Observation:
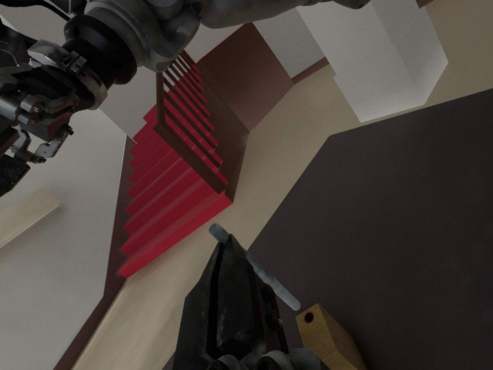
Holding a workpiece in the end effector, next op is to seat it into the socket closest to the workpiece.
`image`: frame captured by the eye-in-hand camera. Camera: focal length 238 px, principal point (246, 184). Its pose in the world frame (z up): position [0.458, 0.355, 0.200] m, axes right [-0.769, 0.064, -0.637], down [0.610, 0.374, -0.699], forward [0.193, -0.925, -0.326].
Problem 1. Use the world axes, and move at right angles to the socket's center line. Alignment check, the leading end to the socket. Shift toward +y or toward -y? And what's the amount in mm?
-y, 4.0 mm

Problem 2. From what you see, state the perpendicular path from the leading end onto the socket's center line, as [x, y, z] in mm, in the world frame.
[1.8, -4.0, 0.0]

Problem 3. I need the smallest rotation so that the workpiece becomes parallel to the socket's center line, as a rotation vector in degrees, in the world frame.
[10, 5, 0]

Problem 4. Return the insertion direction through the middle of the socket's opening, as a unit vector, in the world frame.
[0.00, 0.00, -1.00]

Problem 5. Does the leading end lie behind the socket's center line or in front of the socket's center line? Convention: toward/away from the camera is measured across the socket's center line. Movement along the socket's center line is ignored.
In front

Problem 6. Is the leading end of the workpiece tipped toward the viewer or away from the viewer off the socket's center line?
Away

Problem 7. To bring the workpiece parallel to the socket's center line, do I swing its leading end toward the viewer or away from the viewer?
Toward

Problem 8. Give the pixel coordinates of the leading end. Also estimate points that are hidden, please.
(296, 306)

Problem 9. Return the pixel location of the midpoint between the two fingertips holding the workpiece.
(228, 236)

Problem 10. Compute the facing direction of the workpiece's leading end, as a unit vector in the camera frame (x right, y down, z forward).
[0.55, 0.67, 0.50]

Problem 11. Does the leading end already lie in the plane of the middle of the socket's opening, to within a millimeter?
No

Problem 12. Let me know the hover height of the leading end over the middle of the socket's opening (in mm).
20.0 mm

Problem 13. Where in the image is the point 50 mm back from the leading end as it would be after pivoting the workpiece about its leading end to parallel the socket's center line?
(249, 261)

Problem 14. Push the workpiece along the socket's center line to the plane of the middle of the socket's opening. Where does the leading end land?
(312, 321)
